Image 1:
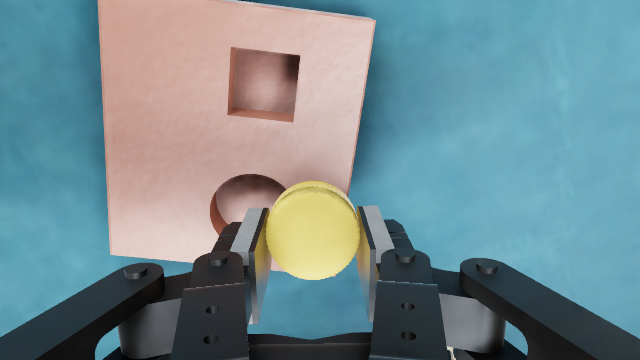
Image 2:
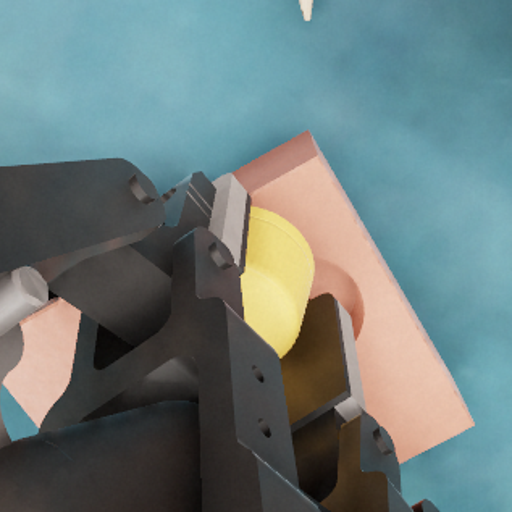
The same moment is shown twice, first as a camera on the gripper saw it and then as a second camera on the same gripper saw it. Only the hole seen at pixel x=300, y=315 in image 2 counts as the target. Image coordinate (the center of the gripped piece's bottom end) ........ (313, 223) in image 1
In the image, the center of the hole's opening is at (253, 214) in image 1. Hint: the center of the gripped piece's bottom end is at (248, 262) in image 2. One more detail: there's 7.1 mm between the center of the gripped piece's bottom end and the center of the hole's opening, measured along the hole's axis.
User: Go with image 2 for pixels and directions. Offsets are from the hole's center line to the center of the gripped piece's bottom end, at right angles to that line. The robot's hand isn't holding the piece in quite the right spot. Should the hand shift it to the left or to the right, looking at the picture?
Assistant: It should shift it to the right.
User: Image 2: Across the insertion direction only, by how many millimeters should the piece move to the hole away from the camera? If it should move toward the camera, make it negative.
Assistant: +19.3 mm
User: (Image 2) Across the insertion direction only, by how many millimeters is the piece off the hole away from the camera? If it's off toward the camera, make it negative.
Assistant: -19.3 mm
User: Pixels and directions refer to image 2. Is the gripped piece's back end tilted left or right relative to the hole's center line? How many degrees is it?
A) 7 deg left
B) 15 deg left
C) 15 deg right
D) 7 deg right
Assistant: B
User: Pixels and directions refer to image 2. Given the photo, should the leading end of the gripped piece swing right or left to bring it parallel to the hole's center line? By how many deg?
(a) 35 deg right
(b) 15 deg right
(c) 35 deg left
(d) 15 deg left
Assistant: d
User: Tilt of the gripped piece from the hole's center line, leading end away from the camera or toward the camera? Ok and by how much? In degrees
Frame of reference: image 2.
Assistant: Toward, 9 deg
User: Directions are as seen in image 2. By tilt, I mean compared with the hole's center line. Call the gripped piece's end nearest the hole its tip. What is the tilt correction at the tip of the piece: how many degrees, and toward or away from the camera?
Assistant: 9° away from the camera
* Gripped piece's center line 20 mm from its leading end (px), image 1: (313, 234)
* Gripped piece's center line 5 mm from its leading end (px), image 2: (243, 275)
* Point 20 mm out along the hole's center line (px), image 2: (308, 359)
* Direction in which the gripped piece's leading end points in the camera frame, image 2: [0.17, -0.46, 0.87]
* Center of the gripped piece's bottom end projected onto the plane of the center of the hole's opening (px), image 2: (247, 249)
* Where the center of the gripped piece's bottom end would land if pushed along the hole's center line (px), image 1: (313, 214)
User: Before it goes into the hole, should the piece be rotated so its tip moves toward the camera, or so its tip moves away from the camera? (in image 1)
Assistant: It should be rotated so its tip moves toward the camera.
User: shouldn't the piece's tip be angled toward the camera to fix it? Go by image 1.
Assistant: yes
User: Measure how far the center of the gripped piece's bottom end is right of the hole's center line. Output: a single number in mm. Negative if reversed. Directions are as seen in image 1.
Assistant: 21.8
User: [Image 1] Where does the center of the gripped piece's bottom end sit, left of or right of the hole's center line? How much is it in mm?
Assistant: Right, 21.8 mm
